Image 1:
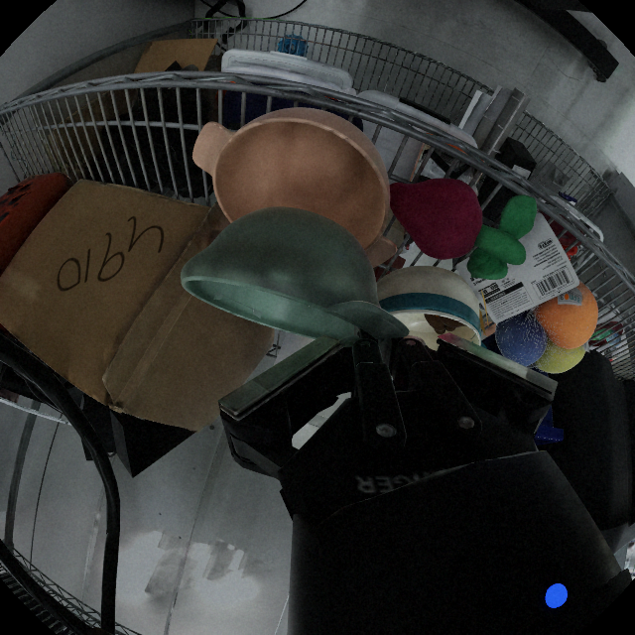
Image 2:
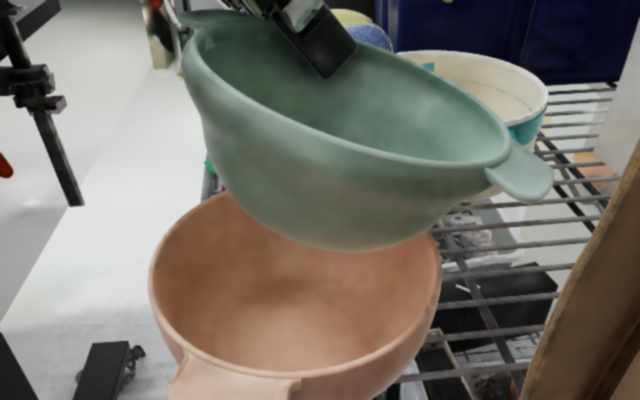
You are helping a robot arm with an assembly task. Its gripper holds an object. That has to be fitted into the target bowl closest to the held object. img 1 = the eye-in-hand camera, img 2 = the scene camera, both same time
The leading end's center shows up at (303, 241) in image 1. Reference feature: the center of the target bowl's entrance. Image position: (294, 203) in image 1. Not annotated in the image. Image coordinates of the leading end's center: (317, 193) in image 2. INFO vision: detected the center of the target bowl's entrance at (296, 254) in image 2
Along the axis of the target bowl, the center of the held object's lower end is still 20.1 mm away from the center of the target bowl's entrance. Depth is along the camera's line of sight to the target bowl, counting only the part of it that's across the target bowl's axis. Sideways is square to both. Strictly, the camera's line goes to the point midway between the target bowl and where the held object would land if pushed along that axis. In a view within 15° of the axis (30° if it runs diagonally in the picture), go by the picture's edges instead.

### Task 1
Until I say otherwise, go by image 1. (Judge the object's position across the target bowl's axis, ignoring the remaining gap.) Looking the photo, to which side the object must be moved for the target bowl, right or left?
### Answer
Left
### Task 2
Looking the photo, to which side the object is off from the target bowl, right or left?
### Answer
Right
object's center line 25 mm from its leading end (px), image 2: (335, 141)
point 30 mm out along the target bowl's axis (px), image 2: (293, 194)
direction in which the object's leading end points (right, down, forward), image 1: [0.27, -0.95, 0.18]
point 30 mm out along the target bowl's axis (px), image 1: (279, 234)
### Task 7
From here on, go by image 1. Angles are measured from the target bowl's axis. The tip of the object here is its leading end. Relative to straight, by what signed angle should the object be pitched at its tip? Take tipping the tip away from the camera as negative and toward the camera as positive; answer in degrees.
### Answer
-17°
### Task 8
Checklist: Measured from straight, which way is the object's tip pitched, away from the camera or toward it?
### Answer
The tip is pitched 17° toward the camera.
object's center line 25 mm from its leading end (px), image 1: (291, 277)
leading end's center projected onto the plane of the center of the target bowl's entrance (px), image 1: (312, 221)
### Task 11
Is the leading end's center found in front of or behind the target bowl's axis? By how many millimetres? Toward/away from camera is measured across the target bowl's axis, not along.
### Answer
8.0 mm behind
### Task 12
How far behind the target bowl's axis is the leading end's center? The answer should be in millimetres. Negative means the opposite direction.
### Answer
8.0
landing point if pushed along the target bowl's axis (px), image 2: (317, 231)
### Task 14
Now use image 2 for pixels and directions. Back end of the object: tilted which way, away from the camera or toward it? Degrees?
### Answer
Away from the camera, 3°
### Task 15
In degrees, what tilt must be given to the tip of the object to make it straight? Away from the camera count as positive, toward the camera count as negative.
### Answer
+3°
